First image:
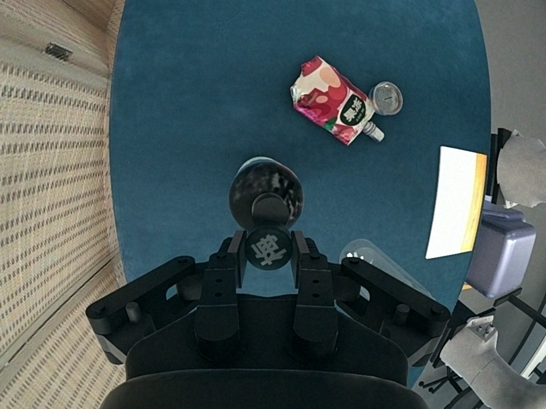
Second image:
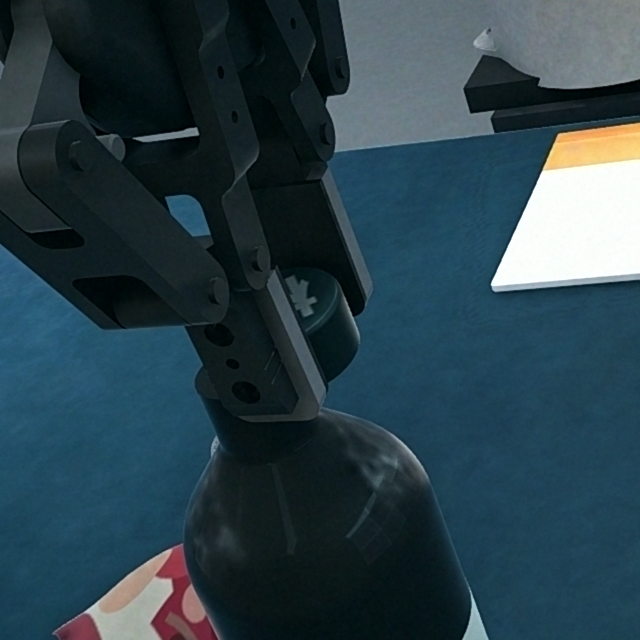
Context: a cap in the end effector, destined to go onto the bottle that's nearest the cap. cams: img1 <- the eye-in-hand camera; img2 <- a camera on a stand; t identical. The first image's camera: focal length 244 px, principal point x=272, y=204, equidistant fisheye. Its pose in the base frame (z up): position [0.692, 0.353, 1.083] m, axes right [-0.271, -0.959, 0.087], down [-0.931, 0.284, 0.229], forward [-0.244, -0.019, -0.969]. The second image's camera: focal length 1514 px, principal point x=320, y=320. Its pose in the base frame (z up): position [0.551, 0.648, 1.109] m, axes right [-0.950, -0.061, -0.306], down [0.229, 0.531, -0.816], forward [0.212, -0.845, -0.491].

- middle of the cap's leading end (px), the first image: x=268, y=241
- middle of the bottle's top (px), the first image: x=270, y=215
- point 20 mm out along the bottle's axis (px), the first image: x=273, y=225
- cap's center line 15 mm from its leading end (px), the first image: x=268, y=250
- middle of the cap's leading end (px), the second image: x=298, y=356
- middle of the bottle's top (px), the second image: x=242, y=368
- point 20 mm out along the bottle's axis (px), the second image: x=213, y=298
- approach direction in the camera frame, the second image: [0.31, 0.82, 0.49]
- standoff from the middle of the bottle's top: 3.3 mm
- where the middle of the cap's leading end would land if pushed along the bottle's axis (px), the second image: x=302, y=367
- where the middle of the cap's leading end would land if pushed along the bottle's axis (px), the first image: x=268, y=239
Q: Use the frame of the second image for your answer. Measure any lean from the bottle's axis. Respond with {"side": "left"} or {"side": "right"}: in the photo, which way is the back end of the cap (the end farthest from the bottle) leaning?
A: {"side": "left"}
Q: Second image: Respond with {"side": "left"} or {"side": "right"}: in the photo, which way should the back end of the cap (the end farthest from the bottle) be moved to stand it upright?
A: {"side": "right"}
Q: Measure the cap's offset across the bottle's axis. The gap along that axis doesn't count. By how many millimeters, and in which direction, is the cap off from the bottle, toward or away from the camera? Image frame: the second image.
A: 10.1 mm toward the camera
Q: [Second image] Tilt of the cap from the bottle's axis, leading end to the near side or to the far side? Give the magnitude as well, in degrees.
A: far side, 4°
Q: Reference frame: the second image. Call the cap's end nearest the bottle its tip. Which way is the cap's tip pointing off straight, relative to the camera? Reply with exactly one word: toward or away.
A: away
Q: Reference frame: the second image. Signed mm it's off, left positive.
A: -13.1 mm
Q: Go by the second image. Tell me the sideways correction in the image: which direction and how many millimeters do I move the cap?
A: Left, 13.1 mm
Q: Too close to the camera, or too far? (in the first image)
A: Too far.
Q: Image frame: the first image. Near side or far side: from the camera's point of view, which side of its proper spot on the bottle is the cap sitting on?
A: Far side
